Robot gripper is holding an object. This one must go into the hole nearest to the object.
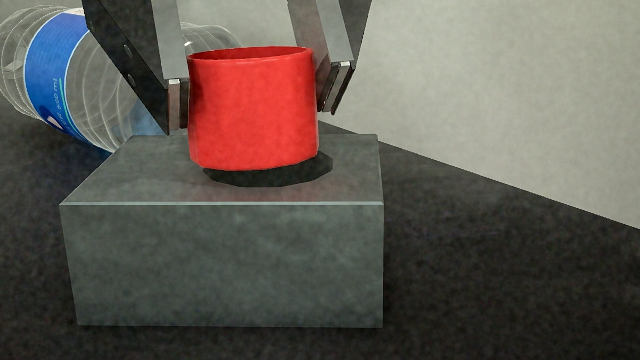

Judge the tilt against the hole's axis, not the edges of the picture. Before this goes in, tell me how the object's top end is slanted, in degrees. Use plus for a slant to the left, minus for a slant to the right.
+2°
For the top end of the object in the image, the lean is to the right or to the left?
left
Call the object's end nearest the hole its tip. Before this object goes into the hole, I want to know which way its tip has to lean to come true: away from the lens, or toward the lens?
Away from the lens
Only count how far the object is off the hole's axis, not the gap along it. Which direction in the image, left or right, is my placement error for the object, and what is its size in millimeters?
Left, 3.6 mm
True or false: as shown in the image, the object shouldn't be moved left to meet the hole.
True
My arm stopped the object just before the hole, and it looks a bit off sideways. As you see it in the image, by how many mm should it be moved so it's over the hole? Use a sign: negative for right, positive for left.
-3.6 mm
